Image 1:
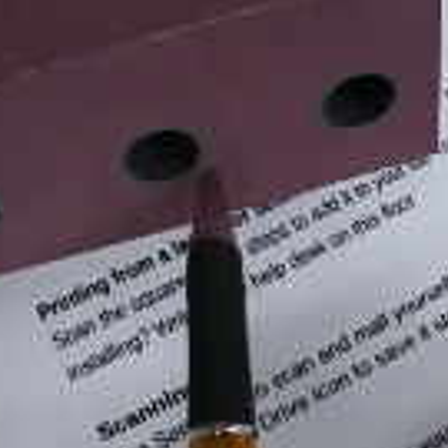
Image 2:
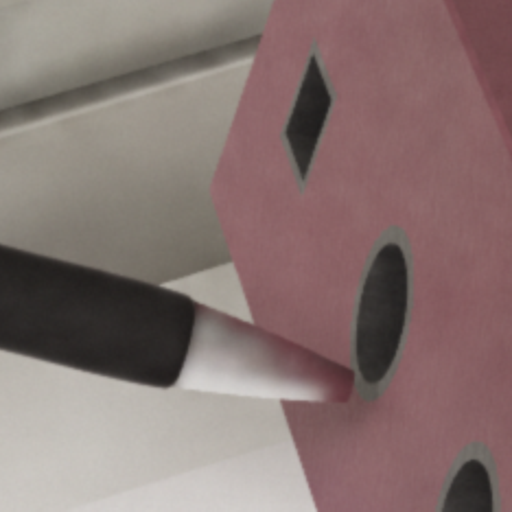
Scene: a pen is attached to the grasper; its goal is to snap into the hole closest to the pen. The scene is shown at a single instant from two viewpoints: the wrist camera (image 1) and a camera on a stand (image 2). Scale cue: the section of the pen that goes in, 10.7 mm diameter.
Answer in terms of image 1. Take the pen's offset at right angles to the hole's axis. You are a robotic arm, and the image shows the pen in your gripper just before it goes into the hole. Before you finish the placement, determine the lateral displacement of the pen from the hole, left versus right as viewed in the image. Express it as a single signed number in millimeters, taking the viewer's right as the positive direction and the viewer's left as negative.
+8.3 mm
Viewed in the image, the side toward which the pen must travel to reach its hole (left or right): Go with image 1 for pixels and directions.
Left
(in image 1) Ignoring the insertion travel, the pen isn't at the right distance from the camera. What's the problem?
It's too far from the camera.
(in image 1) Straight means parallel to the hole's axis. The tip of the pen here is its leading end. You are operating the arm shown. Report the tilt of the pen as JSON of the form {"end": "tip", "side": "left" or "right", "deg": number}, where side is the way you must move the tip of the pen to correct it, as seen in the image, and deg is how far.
{"end": "tip", "side": "left", "deg": 10}
